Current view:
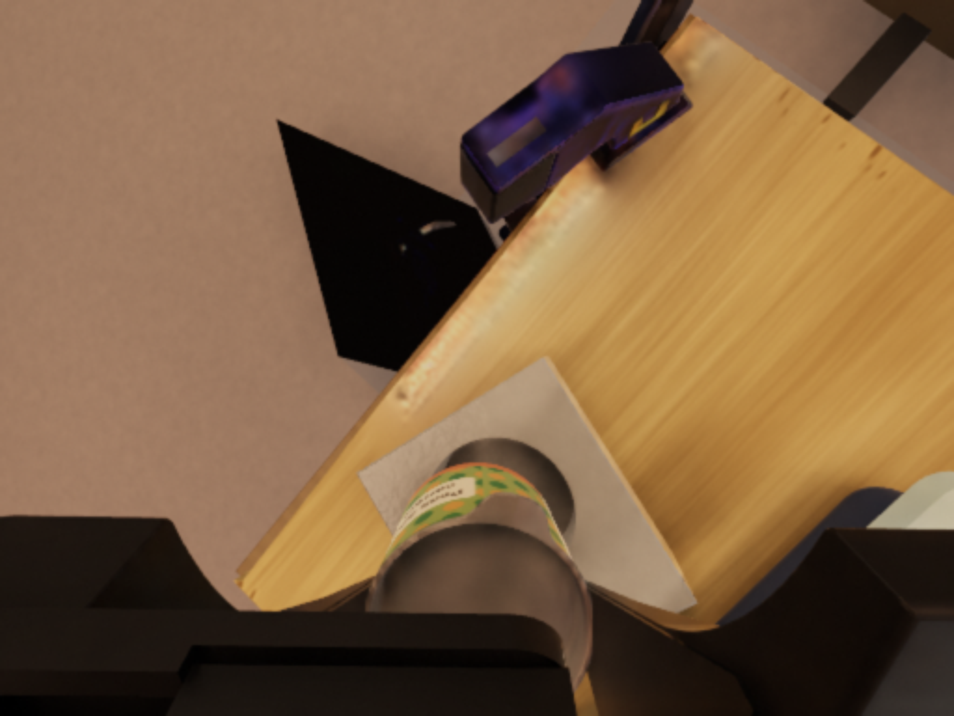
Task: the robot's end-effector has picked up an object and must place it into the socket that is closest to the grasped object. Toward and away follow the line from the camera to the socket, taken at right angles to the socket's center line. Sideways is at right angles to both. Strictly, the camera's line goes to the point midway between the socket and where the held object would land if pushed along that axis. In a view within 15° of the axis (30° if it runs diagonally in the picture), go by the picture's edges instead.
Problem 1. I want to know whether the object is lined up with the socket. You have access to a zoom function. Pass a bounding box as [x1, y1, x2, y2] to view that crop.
[300, 320, 660, 680]
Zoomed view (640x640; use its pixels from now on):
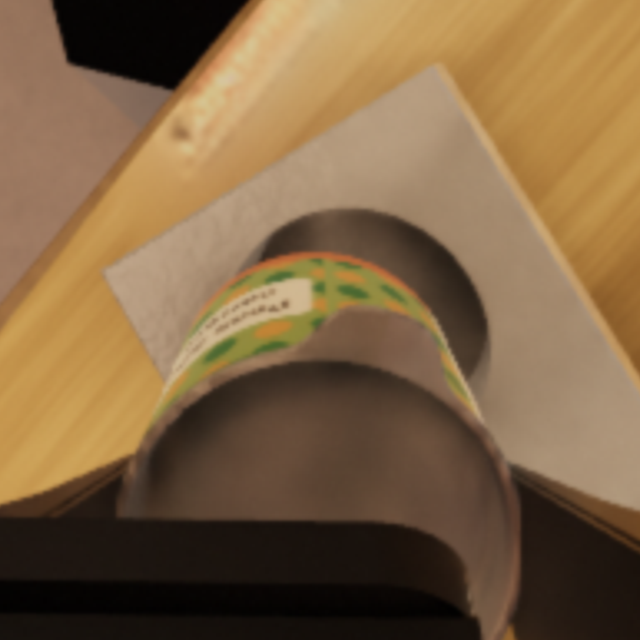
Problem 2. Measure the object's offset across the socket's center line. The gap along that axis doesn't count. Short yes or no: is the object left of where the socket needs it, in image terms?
Yes
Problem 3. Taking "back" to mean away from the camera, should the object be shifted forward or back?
forward
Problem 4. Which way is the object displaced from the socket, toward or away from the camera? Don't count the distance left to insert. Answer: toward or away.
away
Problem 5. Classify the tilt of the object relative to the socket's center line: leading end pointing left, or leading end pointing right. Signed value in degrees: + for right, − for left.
-11
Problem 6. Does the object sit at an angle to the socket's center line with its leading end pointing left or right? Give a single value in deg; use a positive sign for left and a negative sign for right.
+11
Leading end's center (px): (314, 387)
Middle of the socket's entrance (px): (352, 343)
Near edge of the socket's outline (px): (407, 221)
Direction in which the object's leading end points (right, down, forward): [-0.01, -0.07, 1.00]
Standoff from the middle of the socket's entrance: 15.7 mm
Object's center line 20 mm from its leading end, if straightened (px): (295, 427)
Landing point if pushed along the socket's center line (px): (327, 362)
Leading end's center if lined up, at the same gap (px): (342, 367)
